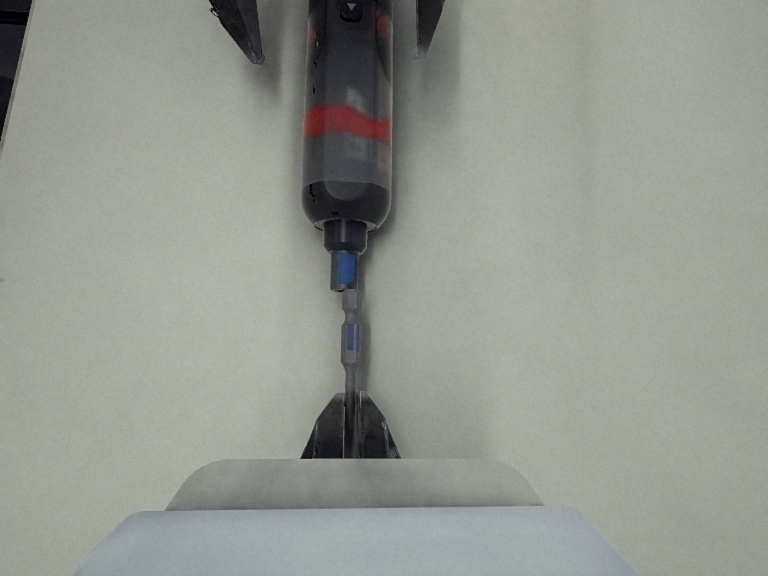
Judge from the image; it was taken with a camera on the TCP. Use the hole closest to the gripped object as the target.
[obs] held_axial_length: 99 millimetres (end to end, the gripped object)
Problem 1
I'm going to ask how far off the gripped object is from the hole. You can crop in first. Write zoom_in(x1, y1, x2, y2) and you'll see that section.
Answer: zoom_in(310, 280, 420, 390)
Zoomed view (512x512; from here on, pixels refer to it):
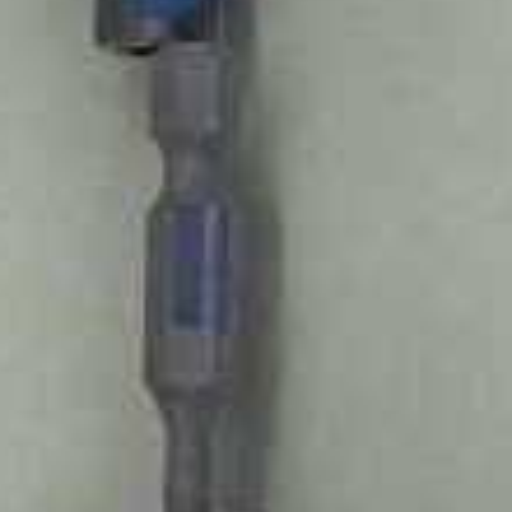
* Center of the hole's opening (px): x=158, y=52
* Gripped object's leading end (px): x=197, y=47
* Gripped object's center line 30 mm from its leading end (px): x=188, y=445
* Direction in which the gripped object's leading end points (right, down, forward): [0.01, -0.98, 0.18]
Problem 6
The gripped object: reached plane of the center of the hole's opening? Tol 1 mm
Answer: Yes
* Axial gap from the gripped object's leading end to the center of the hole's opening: 0 mm
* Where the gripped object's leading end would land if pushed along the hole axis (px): x=197, y=42
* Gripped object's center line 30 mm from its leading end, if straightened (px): x=188, y=444
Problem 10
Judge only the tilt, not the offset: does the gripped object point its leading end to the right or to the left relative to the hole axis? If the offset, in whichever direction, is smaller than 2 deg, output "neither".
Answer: neither
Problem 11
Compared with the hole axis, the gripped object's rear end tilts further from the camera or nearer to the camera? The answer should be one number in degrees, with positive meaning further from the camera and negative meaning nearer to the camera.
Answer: -3.6
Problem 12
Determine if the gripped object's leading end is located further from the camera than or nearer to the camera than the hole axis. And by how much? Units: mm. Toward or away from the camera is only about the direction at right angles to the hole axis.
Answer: Unclear from this view: somewhere between 16 mm nearer and 2 mm nearer. A closer look or another angle would help.
